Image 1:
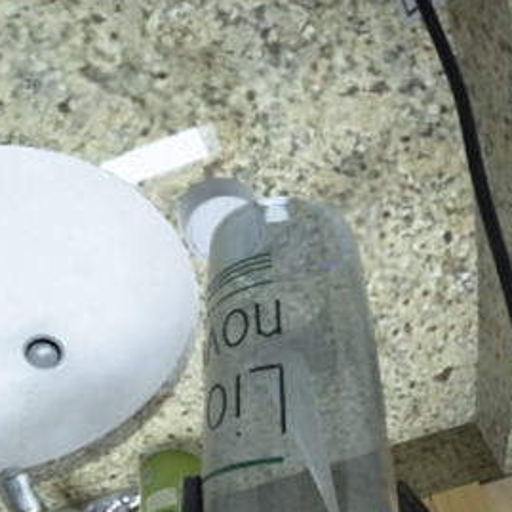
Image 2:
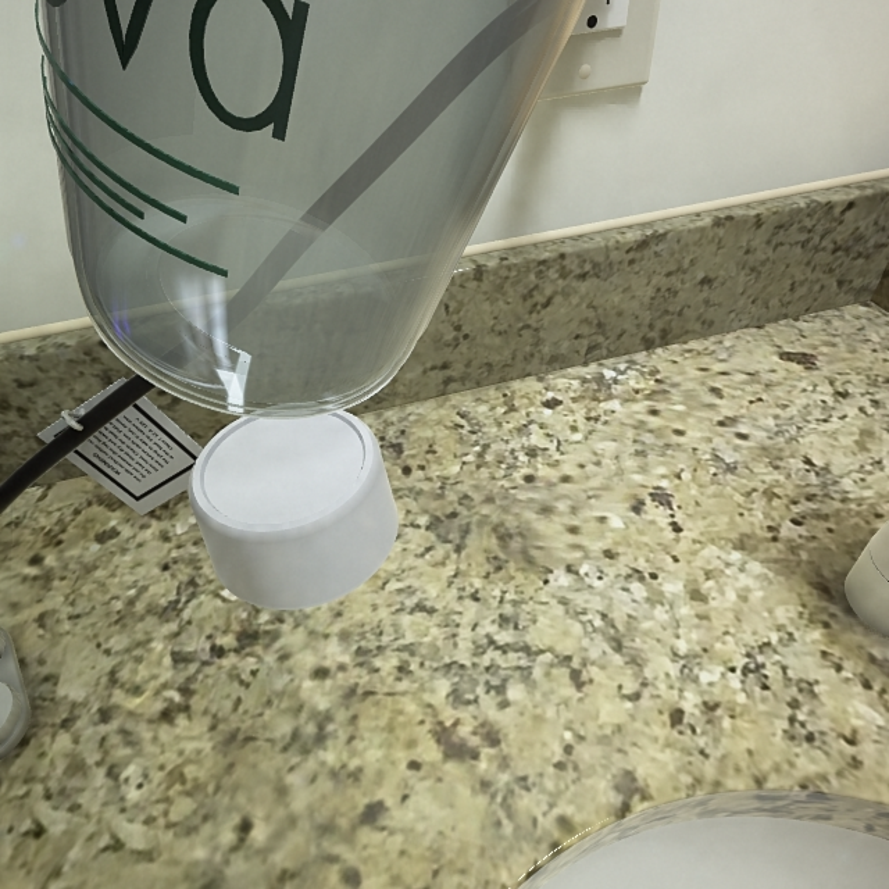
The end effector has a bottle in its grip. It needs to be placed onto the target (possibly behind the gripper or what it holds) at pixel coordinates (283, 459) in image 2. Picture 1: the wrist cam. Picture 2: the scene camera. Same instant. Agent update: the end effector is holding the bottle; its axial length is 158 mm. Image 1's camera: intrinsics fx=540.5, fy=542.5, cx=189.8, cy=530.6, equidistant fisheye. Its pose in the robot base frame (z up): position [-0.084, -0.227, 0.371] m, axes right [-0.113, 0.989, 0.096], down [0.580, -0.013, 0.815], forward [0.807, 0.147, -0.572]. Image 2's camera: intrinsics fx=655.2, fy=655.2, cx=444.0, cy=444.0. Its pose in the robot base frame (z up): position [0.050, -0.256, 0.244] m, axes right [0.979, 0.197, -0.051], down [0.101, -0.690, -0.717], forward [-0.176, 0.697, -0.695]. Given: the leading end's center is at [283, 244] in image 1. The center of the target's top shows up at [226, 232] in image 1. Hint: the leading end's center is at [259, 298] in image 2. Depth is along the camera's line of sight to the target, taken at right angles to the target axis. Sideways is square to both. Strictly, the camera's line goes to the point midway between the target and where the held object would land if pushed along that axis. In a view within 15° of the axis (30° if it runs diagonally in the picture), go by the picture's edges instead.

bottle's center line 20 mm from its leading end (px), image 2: [277, 201]
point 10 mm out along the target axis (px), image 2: [270, 417]

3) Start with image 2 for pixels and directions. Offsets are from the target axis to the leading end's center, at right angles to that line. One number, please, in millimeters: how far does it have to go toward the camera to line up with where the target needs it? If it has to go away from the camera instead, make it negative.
+18.2 mm

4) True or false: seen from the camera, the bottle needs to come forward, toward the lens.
True

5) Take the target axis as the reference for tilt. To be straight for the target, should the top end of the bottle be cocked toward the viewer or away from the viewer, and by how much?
Away from the viewer, 16.7°
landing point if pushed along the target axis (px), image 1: [270, 222]
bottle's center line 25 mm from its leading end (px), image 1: [287, 296]
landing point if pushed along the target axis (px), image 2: [286, 393]
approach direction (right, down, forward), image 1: [-0.10, -0.81, 0.57]

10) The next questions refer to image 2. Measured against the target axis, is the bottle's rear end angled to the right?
yes
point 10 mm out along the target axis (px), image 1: [229, 241]

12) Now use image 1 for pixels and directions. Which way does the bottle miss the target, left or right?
right

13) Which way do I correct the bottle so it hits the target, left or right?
left

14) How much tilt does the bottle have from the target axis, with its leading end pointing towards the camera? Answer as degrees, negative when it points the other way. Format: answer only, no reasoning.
19.3

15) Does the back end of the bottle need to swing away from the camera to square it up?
No
